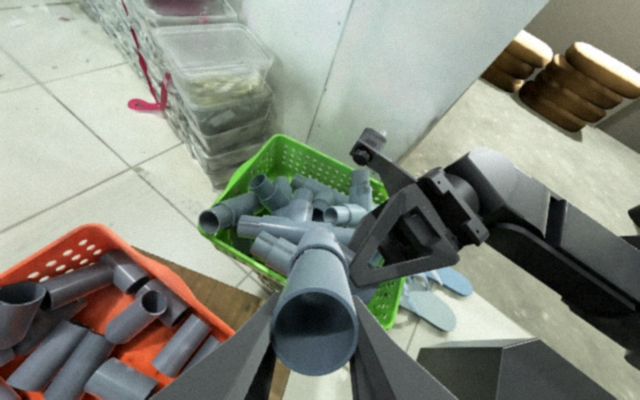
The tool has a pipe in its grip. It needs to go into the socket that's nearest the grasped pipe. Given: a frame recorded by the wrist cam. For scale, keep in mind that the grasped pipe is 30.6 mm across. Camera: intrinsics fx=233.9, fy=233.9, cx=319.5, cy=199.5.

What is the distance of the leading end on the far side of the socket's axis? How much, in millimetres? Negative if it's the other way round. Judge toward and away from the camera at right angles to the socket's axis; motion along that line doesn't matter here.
-1.5
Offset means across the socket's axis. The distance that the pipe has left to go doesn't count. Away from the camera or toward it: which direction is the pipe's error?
Toward the camera.
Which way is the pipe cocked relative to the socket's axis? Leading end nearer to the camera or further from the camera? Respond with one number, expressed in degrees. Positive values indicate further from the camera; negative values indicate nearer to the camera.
-1
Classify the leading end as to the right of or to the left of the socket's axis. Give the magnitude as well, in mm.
0.2 mm right
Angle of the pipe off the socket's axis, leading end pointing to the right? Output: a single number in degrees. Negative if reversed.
1
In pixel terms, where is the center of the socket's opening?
x=317, y=274
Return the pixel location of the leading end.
x=318, y=275
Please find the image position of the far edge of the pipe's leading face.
x=317, y=302
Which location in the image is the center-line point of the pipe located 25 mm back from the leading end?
x=316, y=293
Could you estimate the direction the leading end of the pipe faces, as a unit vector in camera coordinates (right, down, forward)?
[0.02, -0.01, 1.00]
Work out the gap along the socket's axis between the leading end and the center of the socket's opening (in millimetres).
7.1
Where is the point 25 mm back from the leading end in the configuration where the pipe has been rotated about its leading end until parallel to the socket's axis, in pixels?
x=317, y=292
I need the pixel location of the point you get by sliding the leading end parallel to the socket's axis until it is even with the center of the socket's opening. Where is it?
x=318, y=271
